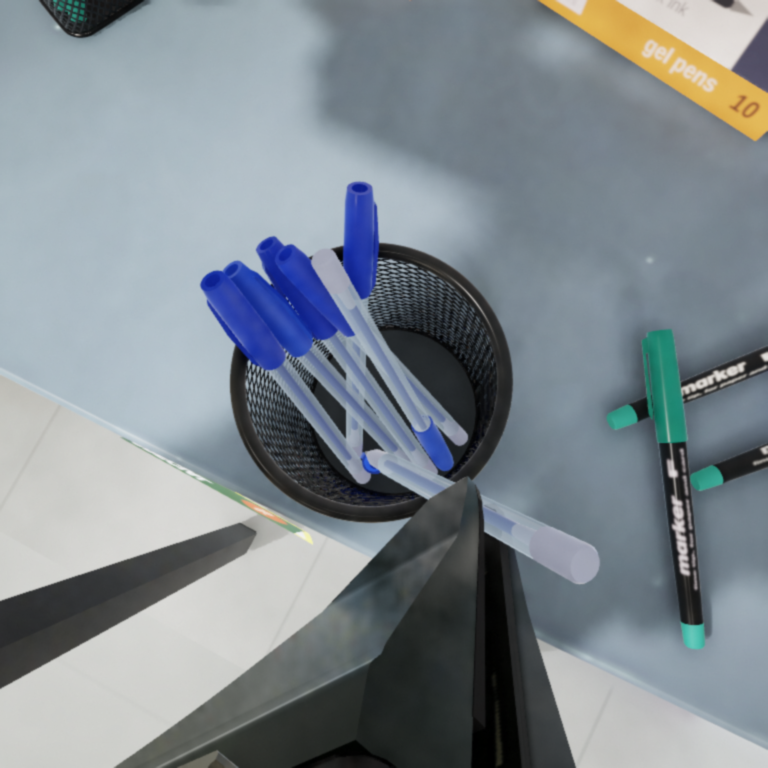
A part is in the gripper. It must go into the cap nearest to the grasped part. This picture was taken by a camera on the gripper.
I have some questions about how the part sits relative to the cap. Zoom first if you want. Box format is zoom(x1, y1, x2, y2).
zoom(320, 400, 420, 500)
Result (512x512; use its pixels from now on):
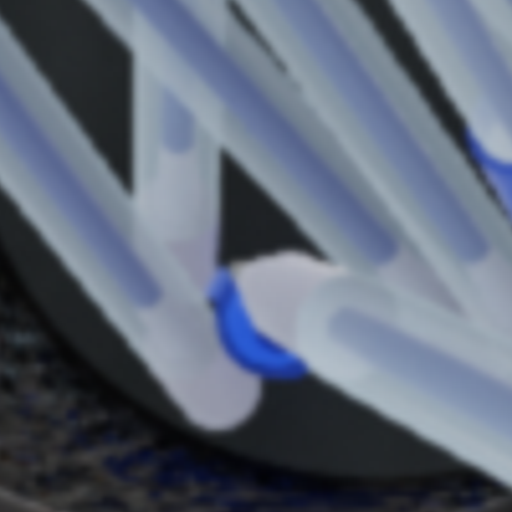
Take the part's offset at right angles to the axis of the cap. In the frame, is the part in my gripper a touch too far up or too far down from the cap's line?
up
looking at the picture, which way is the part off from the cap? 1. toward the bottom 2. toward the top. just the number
2
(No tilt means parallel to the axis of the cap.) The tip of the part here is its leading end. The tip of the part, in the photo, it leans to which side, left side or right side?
left
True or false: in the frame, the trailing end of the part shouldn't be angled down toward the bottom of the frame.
True
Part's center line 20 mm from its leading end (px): (322, 314)
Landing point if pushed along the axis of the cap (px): (239, 273)
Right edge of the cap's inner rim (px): (322, 318)
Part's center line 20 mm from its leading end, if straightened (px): (219, 258)
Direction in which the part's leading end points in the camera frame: [-0.34, -0.05, 0.94]
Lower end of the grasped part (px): (232, 268)
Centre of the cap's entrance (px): (274, 318)
